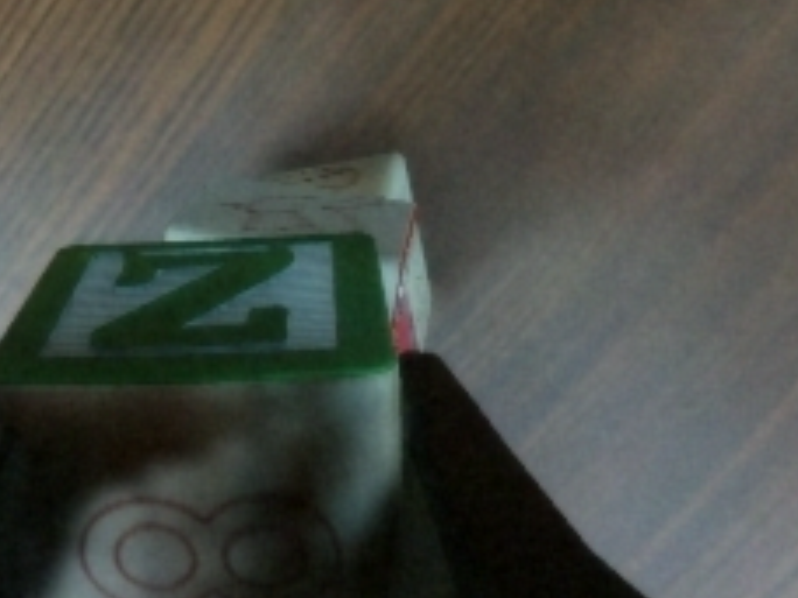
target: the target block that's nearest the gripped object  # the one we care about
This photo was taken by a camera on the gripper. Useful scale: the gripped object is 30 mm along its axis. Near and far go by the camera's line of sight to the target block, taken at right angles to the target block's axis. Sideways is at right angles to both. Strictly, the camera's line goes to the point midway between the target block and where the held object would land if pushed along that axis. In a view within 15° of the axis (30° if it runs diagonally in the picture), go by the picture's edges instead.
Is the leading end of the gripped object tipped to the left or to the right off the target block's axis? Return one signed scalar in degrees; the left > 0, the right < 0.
+9

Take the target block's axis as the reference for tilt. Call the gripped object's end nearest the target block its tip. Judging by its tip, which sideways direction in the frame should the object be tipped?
Right

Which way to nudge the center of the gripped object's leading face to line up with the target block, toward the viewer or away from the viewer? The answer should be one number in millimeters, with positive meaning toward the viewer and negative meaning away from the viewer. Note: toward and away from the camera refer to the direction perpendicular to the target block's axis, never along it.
-10.2

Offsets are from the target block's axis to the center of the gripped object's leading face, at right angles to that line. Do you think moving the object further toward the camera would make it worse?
Yes

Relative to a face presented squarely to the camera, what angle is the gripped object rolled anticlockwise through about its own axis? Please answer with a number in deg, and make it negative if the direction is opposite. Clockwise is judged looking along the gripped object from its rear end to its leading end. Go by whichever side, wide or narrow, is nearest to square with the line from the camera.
+12

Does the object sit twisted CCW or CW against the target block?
It sits twisted 9° CCW.

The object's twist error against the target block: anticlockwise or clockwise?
The twist error is anticlockwise.

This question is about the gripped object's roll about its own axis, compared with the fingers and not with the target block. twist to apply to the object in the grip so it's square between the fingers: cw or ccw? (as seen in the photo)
cw

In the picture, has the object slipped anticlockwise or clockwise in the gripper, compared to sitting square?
anticlockwise

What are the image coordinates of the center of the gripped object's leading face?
(226, 379)

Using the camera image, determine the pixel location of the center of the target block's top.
(269, 352)

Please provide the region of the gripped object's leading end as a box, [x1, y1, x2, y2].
[58, 228, 382, 507]

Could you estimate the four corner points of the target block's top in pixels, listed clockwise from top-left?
(161, 225), (404, 263), (372, 470), (146, 429)

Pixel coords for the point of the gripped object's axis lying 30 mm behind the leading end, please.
(198, 553)

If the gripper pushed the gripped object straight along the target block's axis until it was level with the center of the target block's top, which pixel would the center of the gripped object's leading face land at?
(283, 277)
